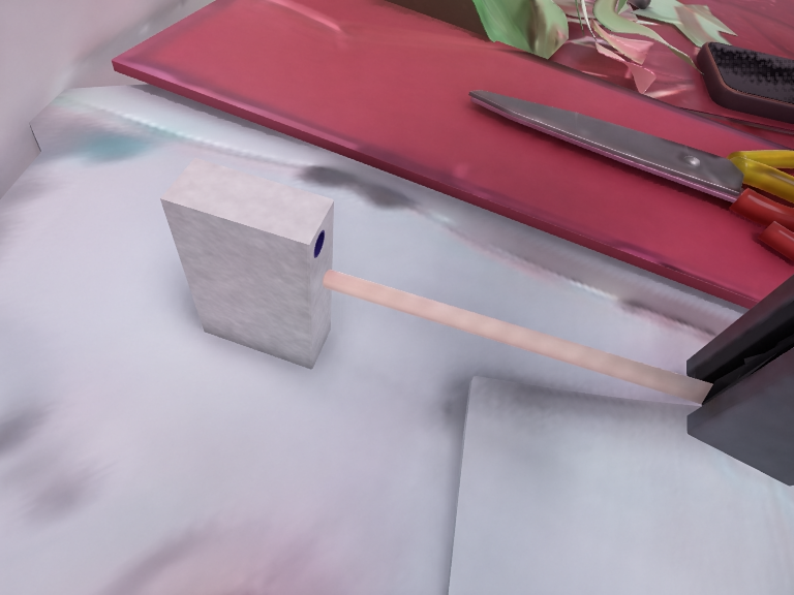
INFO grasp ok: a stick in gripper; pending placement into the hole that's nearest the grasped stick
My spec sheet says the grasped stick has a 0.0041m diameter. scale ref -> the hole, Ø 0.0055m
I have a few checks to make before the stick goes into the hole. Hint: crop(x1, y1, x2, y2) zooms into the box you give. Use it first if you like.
crop(260, 180, 460, 380)
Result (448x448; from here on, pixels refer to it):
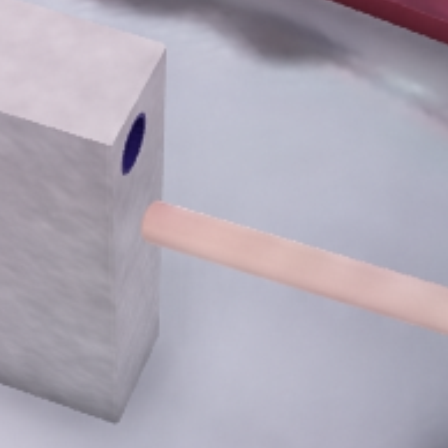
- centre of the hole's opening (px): [133, 143]
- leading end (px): [148, 220]
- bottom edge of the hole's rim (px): [125, 170]
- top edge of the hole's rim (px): [141, 117]
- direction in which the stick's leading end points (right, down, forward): [-0.93, -0.28, 0.22]
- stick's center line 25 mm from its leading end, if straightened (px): [399, 299]
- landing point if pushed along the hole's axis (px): [98, 204]
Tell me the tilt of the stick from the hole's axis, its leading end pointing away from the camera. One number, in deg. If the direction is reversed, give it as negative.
8
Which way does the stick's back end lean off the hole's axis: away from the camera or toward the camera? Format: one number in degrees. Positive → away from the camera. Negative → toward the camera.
-8
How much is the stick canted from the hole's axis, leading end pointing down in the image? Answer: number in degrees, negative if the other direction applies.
1
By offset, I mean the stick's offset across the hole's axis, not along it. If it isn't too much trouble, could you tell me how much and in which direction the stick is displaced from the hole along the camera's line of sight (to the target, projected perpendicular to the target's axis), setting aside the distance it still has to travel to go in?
6.2 mm toward the camera
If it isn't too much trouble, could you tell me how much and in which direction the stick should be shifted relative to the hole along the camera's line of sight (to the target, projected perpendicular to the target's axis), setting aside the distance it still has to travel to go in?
6.2 mm away from the camera
